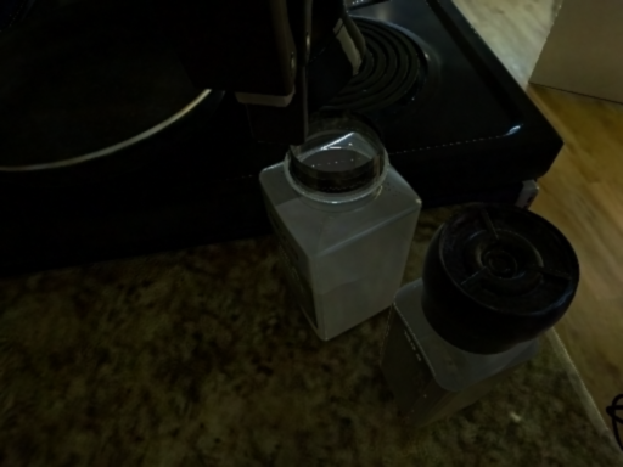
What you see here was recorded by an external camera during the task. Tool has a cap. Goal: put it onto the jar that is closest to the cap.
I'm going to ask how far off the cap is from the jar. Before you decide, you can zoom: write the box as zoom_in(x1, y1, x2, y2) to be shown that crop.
zoom_in(210, 50, 430, 270)
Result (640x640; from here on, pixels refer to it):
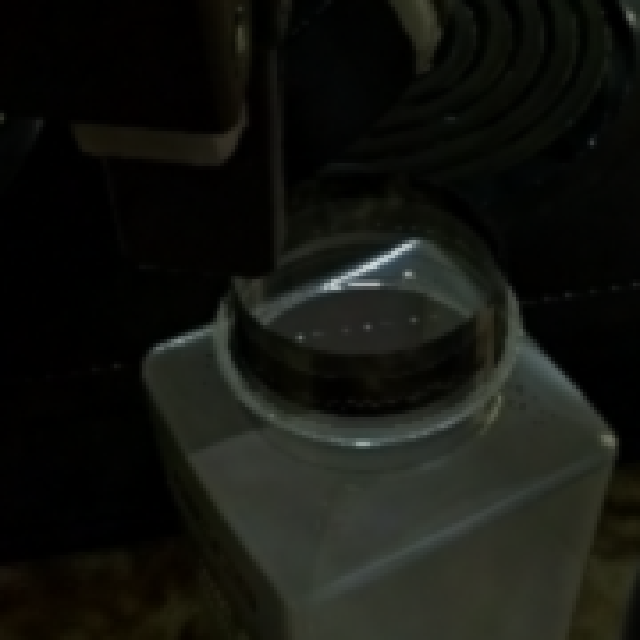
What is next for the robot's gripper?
Swing the cap's top 27 deg right and 3 deg toward the camera, pivoting on its leading end. Shift the cap 11.3 mm right and 1.8 mm away from the camera. Then push it straight on.
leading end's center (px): (282, 82)
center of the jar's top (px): (364, 257)
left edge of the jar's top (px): (221, 267)
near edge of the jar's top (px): (373, 361)
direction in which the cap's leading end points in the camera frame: [0.52, 0.52, 0.67]
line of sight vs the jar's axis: 49 deg
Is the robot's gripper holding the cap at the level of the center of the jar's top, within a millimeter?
no
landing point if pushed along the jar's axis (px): (298, 269)
